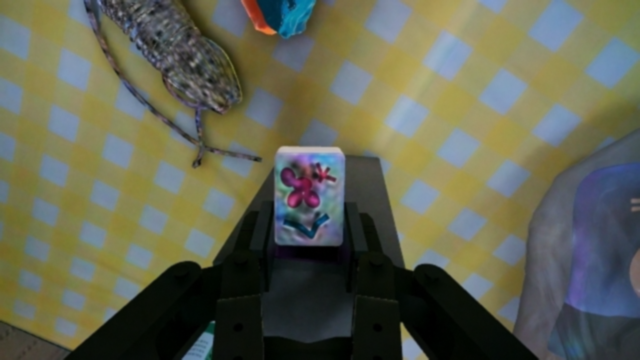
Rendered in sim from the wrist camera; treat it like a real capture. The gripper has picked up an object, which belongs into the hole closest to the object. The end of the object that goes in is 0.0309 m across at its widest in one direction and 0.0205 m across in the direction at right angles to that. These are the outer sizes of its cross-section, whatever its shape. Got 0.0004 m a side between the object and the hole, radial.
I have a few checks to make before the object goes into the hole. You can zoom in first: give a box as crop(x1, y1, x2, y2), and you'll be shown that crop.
crop(220, 100, 410, 290)
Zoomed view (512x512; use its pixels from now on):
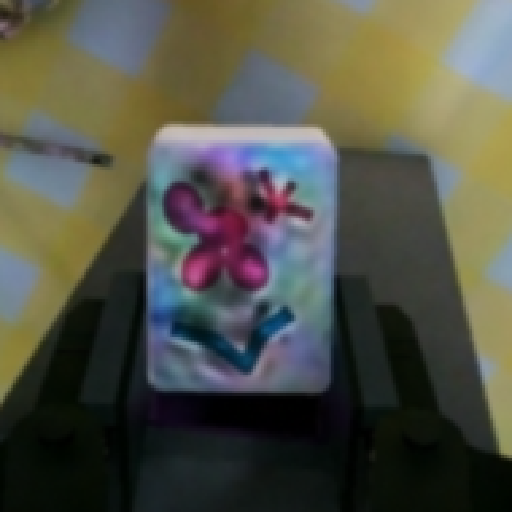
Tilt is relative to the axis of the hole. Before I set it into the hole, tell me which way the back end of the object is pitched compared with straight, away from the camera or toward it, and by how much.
Away from the camera by 10°
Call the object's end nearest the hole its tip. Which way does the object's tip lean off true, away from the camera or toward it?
Toward
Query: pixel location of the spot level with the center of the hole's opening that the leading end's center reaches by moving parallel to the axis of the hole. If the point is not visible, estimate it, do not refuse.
(237, 392)
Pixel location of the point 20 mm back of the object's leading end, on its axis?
(242, 263)
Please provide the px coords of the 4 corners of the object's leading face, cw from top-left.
(158, 347), (318, 350), (329, 397), (147, 394)
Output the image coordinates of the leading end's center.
(238, 371)
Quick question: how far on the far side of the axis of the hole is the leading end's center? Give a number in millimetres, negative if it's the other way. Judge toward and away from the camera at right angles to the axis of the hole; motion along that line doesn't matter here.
-0.2
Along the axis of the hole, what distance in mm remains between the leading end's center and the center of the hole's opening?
4.6 mm
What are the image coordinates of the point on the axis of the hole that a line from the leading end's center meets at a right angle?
(235, 370)
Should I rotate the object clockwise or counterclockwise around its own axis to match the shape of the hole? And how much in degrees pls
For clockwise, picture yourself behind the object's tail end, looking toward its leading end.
7° clockwise
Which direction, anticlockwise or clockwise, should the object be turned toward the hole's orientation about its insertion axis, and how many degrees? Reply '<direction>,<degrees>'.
clockwise,7
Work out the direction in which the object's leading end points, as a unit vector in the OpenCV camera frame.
[-0.04, 0.97, 0.24]
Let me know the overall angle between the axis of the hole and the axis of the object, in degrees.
10
